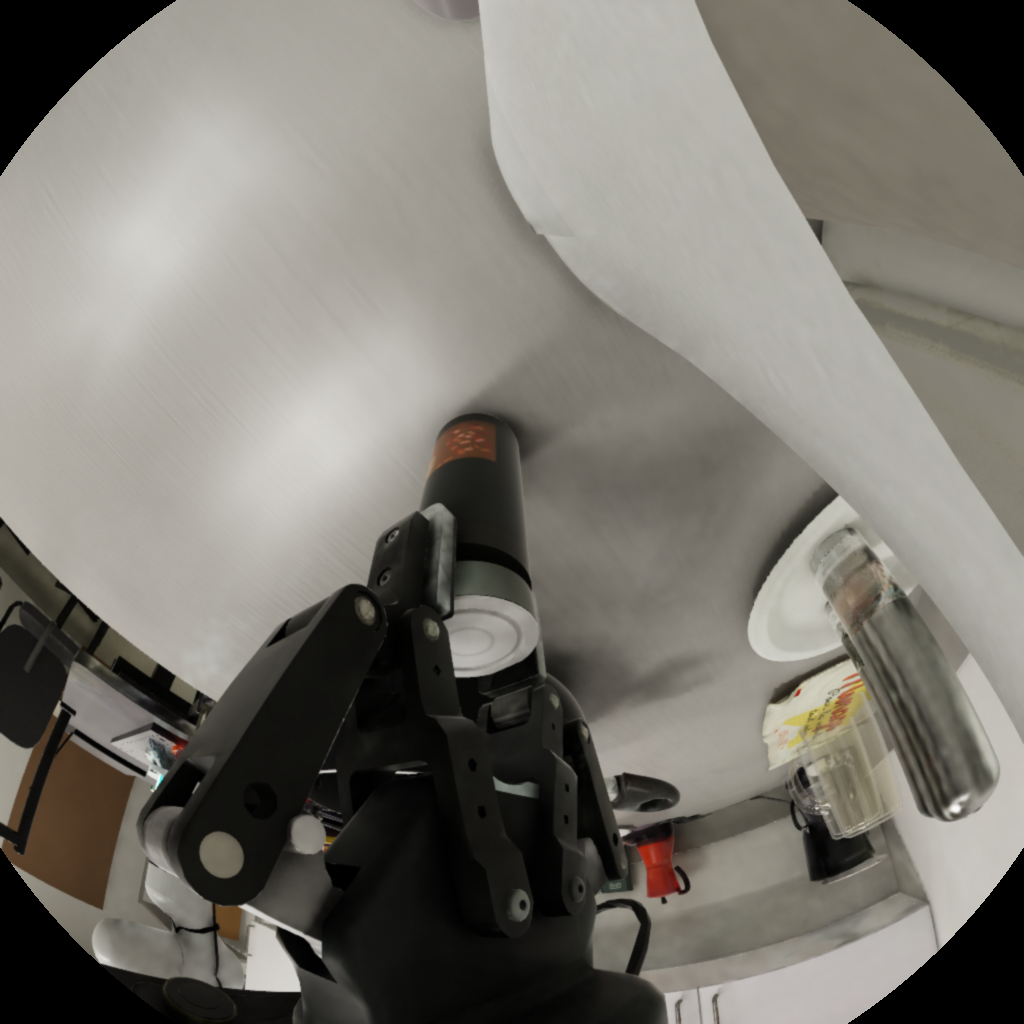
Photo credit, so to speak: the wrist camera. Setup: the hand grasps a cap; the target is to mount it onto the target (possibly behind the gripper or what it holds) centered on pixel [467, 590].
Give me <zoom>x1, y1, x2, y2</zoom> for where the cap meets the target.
<zoom>340, 490, 560, 710</zoom>
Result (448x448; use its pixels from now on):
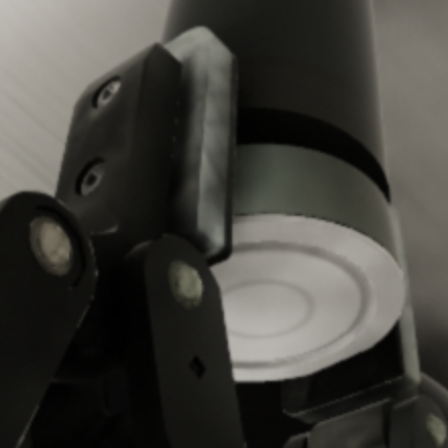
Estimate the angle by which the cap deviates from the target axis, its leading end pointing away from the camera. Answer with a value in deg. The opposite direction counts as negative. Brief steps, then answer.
If it were straight, the cap would be seen about 51° from end-on
It's seen about 52° from end-on
Its tail end leans 52 - 51 = 1° farther from the camera, so its leading end points closer to the camera
=> -1
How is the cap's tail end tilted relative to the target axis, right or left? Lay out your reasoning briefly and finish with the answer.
Leading end at (256, 239)
10 mm back along its center line: (260, 294)
If it were straight, that would be at (253, 294)
The difference has a component of 6.5 px right
At about 7.16 px/mm, that's 6.5 / 7.16 = 0.9 mm
Its tail end leans asin(0.9 / 10) = 5° that way, so its leading end points left
=> right
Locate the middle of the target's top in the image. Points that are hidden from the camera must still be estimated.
(259, 204)
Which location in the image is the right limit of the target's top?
(390, 211)
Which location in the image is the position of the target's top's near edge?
(264, 106)
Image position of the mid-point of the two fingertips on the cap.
(261, 138)
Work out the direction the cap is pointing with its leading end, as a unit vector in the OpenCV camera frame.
[-0.12, -0.62, 0.77]
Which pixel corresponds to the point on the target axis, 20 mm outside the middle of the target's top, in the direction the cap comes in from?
(253, 312)
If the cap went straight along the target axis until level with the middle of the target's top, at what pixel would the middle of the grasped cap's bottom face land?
(258, 205)
